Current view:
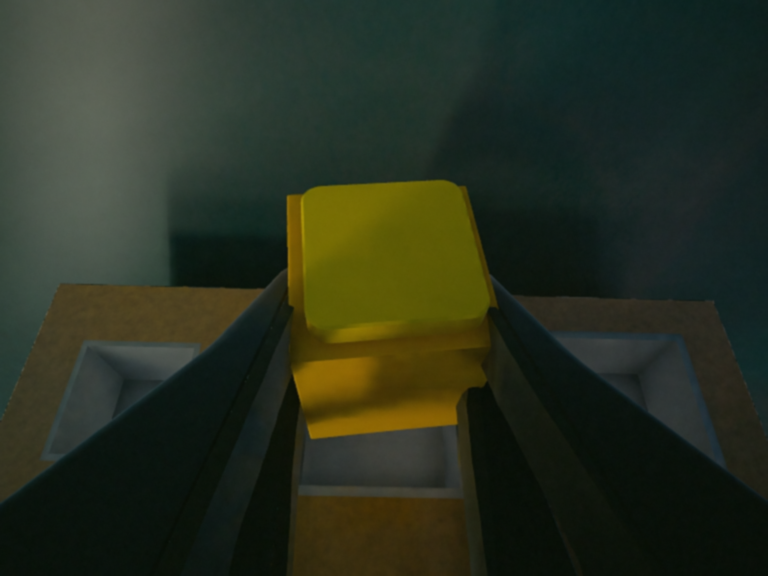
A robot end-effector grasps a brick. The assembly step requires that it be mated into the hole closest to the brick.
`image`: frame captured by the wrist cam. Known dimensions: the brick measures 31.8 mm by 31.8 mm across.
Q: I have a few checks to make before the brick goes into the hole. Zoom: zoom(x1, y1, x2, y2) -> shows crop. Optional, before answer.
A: zoom(160, 180, 530, 550)
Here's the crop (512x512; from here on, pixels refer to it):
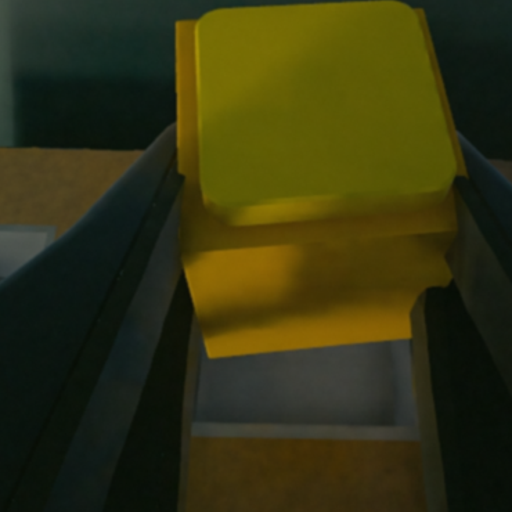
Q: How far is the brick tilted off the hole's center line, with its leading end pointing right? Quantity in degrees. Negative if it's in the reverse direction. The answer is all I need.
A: -1
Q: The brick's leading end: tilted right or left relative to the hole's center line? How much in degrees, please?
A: 1° left
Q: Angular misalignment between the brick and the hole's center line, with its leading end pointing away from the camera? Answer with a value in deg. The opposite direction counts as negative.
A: 0
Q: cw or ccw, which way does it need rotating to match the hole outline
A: cw
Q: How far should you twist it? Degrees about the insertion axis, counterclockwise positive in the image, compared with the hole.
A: -7
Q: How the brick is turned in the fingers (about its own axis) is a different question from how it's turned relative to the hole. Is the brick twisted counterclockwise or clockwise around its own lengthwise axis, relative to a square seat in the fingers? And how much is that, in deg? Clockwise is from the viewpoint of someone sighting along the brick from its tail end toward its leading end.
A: 7° counterclockwise
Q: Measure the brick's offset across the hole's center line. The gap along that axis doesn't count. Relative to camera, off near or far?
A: Far
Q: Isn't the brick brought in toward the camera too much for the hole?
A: No
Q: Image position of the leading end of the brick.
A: (303, 250)
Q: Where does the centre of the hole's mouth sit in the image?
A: (299, 309)
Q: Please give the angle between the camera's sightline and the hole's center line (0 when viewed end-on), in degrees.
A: 19
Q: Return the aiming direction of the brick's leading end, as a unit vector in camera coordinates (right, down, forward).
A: [-0.05, 0.53, 0.85]
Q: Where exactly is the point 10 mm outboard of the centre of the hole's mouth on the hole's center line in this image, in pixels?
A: (299, 287)
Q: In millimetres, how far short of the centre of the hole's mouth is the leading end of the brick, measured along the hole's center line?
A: 10.6 mm
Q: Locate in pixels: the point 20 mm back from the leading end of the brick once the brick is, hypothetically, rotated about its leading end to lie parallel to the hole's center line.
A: (306, 191)
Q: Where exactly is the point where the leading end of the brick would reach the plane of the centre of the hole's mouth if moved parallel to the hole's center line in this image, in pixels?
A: (302, 275)
